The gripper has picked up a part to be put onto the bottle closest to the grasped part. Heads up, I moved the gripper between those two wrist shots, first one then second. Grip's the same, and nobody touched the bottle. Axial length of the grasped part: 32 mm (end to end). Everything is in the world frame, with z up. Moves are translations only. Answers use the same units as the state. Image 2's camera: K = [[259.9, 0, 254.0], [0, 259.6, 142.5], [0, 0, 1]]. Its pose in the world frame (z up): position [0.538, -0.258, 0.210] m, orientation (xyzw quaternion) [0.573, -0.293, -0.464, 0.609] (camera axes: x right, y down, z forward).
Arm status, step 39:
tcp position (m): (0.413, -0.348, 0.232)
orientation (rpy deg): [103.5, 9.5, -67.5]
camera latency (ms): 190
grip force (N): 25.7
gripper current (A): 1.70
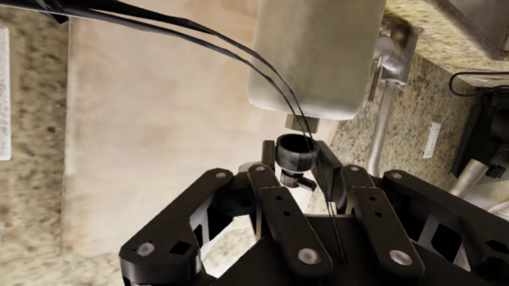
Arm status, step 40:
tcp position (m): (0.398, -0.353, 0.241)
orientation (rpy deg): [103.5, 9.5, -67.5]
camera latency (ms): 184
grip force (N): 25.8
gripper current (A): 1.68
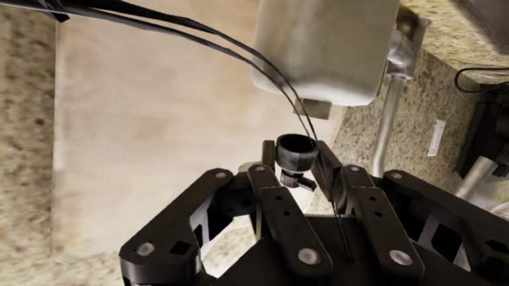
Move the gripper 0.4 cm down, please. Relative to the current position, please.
(0.000, 0.000, -0.004)
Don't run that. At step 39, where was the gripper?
(0.413, -0.348, 0.232)
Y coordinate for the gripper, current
-0.353
